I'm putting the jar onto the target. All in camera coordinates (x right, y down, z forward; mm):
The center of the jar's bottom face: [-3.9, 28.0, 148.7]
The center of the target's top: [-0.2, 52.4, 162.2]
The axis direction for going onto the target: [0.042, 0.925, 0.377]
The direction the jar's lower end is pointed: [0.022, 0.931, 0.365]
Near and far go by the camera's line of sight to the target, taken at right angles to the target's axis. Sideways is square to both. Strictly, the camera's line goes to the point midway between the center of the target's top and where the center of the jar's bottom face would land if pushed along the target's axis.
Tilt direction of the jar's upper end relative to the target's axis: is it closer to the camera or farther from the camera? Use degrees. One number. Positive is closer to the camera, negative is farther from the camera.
-1
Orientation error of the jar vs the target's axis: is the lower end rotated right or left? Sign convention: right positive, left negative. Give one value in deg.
-1
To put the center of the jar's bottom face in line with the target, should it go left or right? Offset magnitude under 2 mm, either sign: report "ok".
Right
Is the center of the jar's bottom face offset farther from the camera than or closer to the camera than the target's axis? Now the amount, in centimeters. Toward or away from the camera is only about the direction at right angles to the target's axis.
Closer, 0.32 cm
